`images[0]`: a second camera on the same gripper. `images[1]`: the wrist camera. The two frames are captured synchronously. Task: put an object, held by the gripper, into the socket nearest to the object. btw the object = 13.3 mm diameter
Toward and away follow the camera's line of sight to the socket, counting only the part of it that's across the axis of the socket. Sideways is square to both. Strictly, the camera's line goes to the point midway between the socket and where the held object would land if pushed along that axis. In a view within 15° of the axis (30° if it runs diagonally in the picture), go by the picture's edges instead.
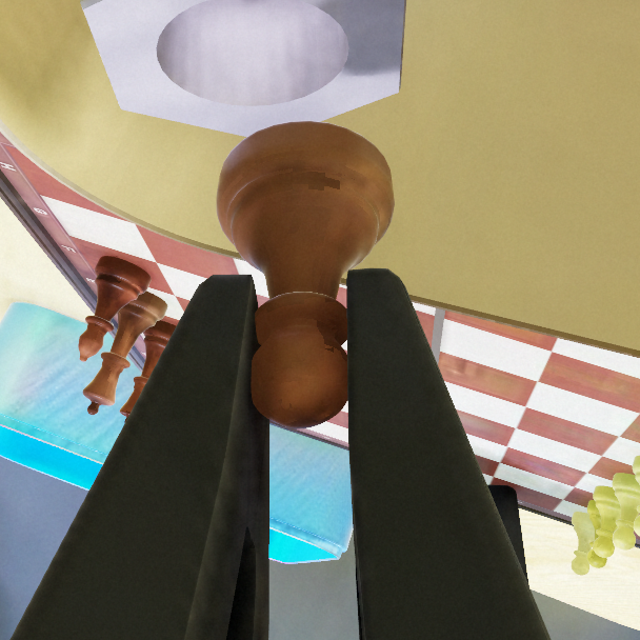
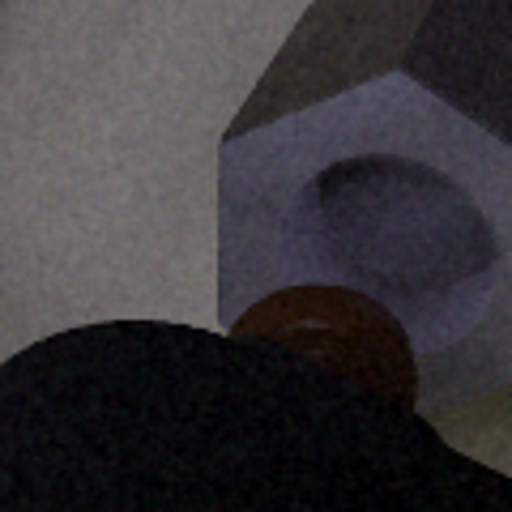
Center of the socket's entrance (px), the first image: [253, 54]
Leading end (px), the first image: [305, 180]
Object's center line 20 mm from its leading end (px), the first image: [304, 416]
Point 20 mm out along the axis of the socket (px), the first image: [259, 283]
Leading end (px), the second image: [317, 364]
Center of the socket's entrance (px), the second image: [388, 257]
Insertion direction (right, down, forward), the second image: [0.18, -0.48, 0.86]
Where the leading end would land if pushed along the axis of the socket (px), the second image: [353, 290]
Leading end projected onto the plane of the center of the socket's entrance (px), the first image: [299, 56]
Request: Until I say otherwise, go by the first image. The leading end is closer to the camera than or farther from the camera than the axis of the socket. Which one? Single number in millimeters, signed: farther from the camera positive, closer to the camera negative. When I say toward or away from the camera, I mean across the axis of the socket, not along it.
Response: 0
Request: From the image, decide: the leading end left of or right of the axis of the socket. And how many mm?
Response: Right, 4 mm
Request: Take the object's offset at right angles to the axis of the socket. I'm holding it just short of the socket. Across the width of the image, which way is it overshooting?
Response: To the right.
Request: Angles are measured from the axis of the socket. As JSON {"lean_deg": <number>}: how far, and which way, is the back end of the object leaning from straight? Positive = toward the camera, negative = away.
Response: {"lean_deg": 15}
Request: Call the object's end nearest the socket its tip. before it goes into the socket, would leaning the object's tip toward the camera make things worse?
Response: no
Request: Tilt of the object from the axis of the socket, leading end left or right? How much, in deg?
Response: Right, 3°
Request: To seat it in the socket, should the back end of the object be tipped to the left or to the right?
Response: right
